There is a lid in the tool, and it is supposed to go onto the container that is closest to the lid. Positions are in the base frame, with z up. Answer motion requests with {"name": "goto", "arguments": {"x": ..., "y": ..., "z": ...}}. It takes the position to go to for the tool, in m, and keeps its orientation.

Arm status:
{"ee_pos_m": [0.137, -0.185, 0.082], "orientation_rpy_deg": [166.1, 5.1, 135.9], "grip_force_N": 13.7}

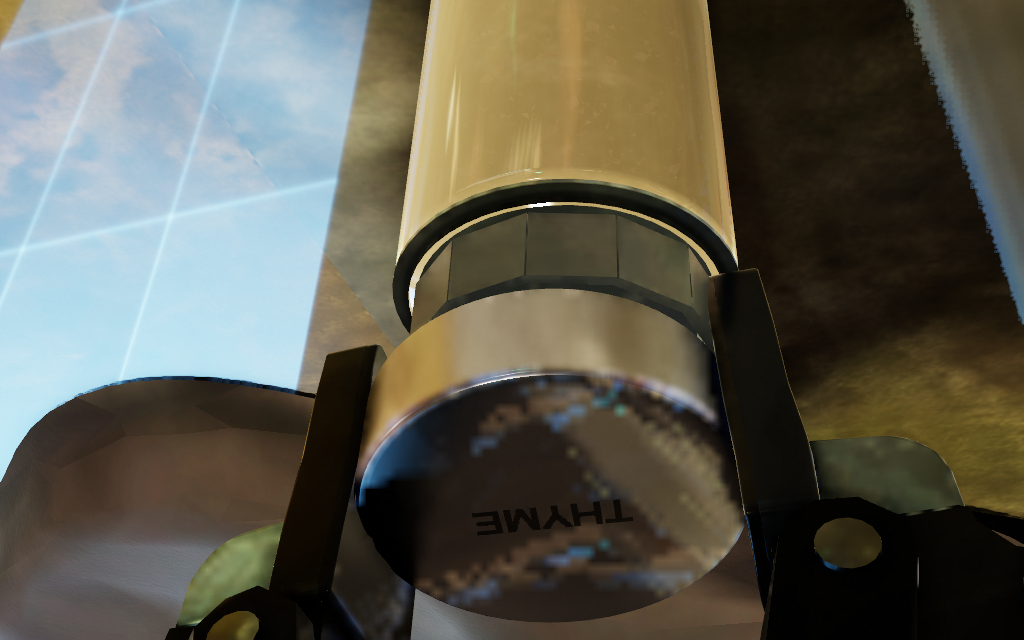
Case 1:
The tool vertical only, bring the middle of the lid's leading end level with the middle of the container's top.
{"name": "goto", "arguments": {"x": 0.137, "y": -0.185, "z": 0.076}}
